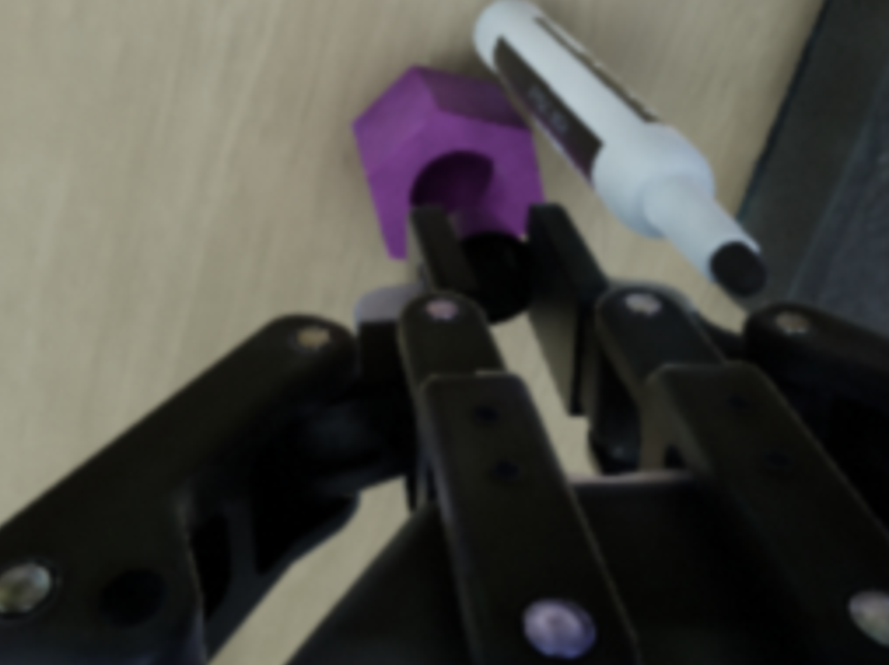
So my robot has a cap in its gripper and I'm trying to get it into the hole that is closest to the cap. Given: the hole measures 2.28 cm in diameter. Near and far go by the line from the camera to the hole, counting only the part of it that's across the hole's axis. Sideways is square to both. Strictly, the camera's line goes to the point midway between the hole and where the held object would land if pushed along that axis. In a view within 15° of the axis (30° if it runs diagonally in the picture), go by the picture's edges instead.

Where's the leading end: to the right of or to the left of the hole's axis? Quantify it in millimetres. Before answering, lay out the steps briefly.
Leading end at [472, 240], hole at [459, 196]
Gap along the axis ≈ 18.7 mm
Pushed straight in, it lands at [453, 200]
Its miss has a component of 7.2 px to the left
Scale that way ≈ 4.38 px/mm
Offset = 7.2 / 4.38 = 1.6 mm
=> Left, 1.6 mm

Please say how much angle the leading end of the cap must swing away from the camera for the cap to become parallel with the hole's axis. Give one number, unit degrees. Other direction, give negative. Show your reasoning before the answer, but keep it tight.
If it were straight, the cap would be seen about 33° from end-on
It's seen about 20° from end-on
Its back end leans 33 - 20 = 13° nearer to the camera, so its leading end points further from the camera
=> -13
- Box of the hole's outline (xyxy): [409, 150, 508, 240]
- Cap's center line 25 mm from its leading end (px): [492, 284]
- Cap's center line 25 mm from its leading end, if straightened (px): [504, 308]
